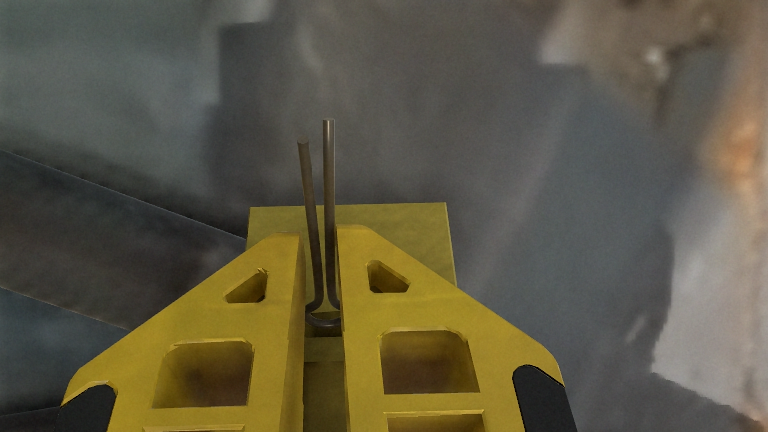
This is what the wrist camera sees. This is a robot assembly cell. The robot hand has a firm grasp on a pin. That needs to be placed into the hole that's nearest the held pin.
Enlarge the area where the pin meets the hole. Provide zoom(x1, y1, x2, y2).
zoom(240, 150, 470, 380)
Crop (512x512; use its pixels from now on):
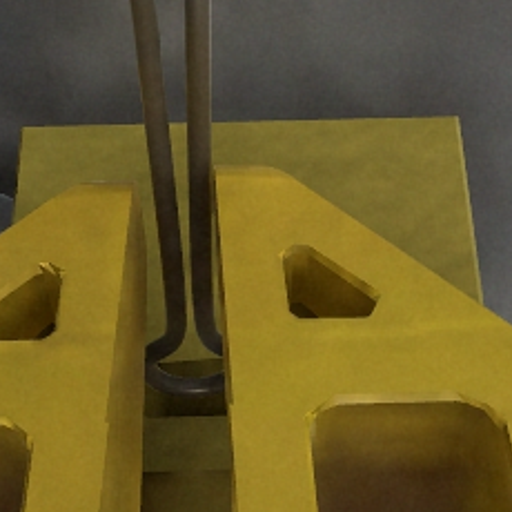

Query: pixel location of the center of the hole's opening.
[215, 386]

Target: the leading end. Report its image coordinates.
[195, 393]

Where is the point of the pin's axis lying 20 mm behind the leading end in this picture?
[184, 241]

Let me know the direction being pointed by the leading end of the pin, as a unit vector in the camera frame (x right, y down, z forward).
[-0.02, 0.60, 0.80]

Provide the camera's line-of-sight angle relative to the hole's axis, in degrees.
40

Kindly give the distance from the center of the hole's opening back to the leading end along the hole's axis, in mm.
2.8

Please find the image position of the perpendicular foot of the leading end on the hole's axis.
[213, 362]

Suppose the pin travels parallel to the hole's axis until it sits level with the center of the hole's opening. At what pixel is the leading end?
[196, 416]

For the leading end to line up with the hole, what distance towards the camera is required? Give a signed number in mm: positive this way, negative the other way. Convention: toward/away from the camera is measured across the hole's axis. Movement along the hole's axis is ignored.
-2.8

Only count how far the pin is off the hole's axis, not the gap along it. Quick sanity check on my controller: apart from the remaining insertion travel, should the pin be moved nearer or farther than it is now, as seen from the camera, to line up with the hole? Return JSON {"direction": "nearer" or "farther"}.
{"direction": "farther"}

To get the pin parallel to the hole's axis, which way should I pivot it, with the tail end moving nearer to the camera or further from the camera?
further

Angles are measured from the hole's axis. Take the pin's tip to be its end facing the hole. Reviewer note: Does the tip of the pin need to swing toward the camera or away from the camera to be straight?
The tip needs to swing 9° toward the camera.
